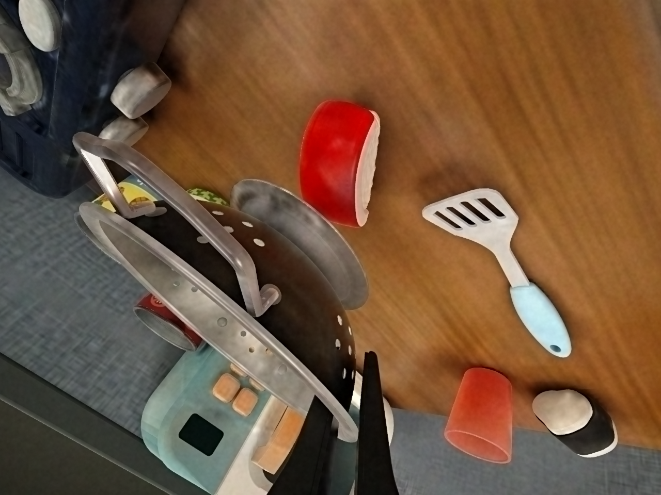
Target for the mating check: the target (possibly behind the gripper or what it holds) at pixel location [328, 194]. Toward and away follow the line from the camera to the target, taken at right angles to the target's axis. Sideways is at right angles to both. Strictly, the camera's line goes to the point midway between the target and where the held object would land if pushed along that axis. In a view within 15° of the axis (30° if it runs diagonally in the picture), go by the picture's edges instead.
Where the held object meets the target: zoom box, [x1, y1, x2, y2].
[170, 100, 440, 370]
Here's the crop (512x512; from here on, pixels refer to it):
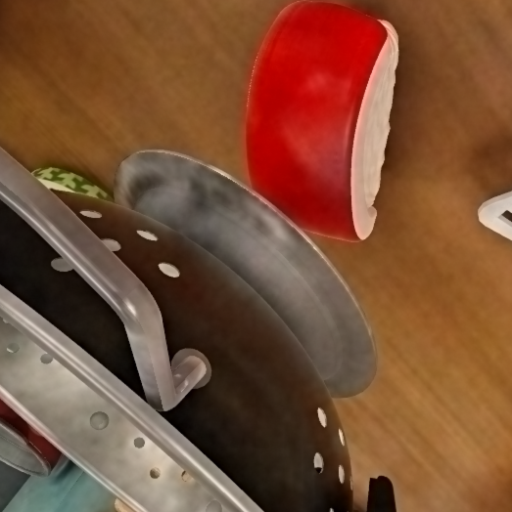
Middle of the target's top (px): (301, 179)
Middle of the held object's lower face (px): (239, 284)
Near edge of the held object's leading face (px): (287, 214)
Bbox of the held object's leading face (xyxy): [116, 149, 380, 393]
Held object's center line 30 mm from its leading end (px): (127, 407)
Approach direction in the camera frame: [0.42, -0.68, 0.60]
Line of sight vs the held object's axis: 66.2°
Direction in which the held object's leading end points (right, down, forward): [0.57, -0.68, 0.47]
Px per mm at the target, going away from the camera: 3.2
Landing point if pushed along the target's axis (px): (315, 177)
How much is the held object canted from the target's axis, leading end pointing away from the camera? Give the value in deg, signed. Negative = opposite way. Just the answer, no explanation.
-9.4
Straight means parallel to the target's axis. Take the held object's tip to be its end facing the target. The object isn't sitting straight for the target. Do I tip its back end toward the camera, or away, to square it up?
Toward
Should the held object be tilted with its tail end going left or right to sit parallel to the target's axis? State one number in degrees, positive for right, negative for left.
6.2
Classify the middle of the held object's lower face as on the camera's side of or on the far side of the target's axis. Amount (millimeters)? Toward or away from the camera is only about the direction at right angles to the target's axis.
Camera's side, 3.0 mm
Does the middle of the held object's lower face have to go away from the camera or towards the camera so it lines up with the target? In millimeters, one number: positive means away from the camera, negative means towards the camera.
3.0
